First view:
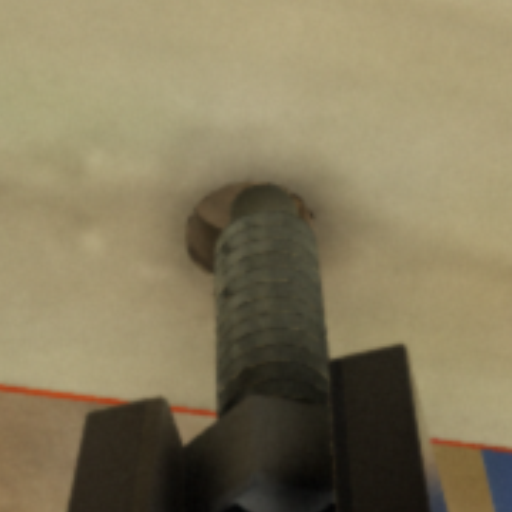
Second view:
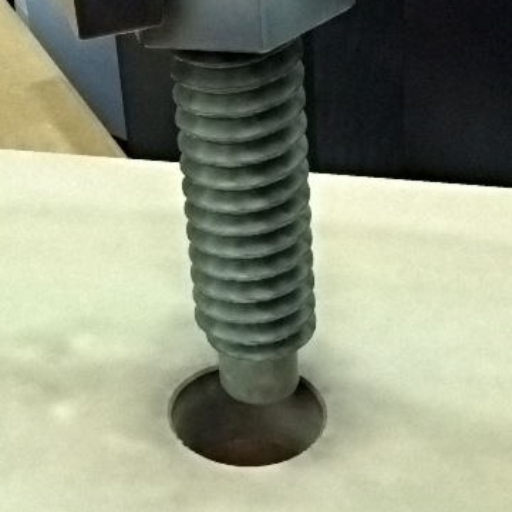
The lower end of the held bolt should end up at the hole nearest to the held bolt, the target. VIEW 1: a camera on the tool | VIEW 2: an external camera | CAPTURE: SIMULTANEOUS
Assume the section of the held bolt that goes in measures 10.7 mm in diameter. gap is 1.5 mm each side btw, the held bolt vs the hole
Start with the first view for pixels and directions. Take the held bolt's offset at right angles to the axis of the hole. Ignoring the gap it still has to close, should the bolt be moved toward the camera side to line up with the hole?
No

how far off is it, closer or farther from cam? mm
closer, 4 mm

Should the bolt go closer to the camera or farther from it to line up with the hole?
Farther

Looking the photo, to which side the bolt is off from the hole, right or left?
Right

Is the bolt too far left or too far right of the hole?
right
